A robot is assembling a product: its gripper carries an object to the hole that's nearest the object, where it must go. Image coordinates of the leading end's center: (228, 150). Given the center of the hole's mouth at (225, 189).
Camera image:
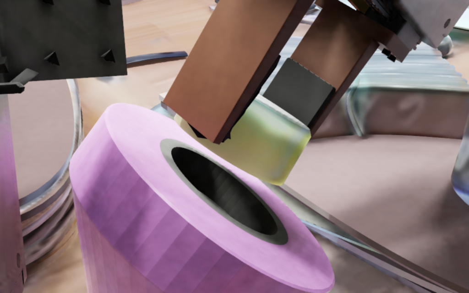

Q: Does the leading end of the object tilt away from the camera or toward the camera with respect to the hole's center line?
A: Toward

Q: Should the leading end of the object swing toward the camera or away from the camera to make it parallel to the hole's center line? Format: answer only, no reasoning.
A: Away

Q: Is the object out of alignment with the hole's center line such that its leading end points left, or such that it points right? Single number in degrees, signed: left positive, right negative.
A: -6

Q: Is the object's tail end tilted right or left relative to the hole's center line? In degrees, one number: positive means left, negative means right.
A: 6

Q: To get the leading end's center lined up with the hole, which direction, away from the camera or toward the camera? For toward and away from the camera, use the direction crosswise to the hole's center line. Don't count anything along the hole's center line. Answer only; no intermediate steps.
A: Toward

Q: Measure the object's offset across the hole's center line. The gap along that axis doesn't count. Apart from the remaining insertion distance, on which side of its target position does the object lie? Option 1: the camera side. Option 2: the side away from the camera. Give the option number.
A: 2

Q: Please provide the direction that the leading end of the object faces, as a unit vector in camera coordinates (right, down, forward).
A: [-0.52, 0.84, 0.15]

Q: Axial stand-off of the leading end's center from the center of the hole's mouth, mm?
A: 12.3 mm

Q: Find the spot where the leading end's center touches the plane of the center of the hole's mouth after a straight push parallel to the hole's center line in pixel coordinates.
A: (209, 174)

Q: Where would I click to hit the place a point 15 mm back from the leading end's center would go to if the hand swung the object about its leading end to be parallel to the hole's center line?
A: (253, 119)
